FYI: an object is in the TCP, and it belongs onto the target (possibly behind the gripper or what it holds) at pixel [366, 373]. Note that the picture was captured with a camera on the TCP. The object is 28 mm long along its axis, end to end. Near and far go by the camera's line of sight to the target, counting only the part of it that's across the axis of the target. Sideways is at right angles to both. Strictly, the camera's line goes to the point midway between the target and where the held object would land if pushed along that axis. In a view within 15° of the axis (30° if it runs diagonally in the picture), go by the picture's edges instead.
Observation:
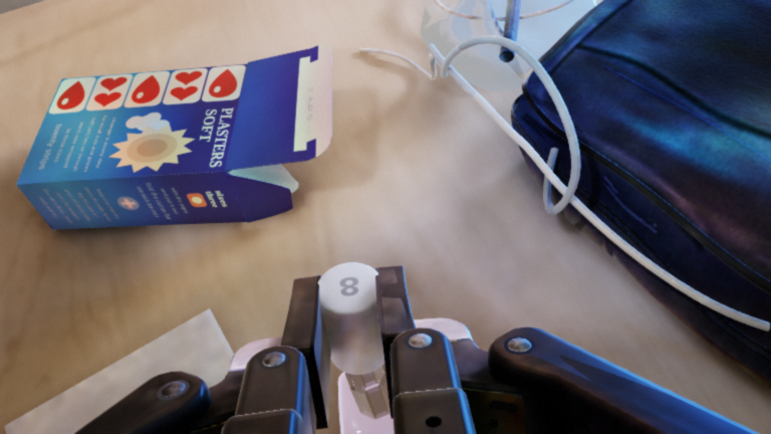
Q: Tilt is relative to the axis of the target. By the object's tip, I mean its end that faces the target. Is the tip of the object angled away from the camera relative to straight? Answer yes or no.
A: no
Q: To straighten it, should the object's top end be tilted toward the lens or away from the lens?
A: Toward the lens, 10 degrees.
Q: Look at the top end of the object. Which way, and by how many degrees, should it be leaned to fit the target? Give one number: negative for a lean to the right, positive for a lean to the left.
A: +6°
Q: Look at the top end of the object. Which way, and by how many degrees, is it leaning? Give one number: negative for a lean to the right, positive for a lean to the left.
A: -6°
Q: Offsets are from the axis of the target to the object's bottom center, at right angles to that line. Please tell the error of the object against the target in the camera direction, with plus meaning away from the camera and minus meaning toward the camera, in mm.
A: +1.5 mm
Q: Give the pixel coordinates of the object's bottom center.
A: (360, 347)
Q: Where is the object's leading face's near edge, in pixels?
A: (370, 373)
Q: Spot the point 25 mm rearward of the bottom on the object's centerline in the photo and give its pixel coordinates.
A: (350, 292)
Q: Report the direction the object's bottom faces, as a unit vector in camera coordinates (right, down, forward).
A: [0.07, 0.71, 0.70]
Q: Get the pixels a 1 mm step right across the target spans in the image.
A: 3.3
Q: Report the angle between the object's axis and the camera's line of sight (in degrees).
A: 34°
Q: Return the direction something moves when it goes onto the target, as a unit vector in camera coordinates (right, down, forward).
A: [0.11, 0.56, 0.82]
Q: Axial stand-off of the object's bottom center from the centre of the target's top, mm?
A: 15.8 mm
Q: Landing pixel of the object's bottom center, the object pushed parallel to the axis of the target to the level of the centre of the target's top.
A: (367, 367)
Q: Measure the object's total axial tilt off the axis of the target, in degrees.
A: 11°
